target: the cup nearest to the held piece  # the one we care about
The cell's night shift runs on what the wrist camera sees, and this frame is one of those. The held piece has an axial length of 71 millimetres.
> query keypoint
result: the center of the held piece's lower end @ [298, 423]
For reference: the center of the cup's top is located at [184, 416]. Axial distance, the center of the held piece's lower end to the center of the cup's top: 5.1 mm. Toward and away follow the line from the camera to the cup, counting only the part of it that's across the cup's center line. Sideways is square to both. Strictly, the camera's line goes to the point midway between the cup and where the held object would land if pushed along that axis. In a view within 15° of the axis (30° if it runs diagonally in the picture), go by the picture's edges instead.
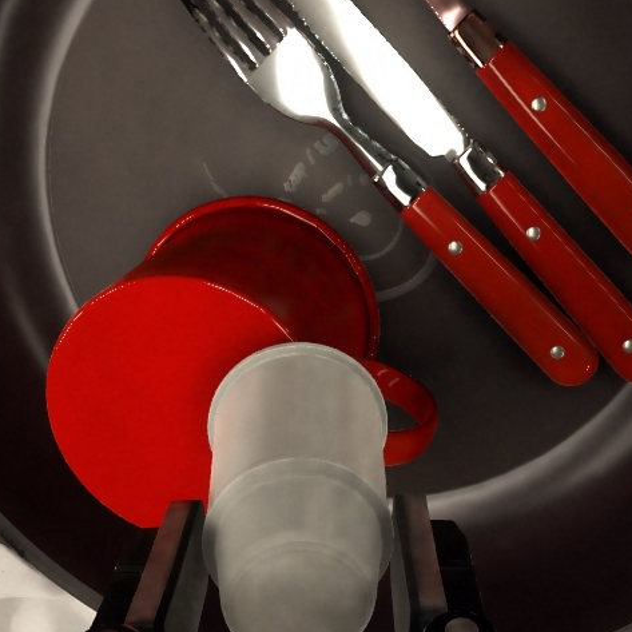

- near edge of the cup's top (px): [252, 299]

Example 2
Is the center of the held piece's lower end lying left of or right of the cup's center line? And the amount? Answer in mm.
27.2 mm right

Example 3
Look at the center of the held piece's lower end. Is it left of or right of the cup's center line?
right

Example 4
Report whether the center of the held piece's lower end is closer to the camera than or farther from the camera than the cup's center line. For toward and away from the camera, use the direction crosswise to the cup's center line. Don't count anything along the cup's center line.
closer

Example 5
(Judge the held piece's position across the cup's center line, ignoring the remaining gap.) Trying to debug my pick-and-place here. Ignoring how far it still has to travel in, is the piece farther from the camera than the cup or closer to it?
Closer
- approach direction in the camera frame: [0.13, -0.29, 0.95]
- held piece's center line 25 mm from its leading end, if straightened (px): [275, 474]
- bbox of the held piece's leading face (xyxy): [208, 341, 386, 501]
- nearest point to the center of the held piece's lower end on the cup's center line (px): [177, 425]

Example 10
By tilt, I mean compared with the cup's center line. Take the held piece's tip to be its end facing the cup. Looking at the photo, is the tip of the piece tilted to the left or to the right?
To the left.
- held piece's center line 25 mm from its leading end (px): [298, 474]
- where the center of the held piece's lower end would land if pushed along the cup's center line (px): [302, 415]
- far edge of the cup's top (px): [123, 521]
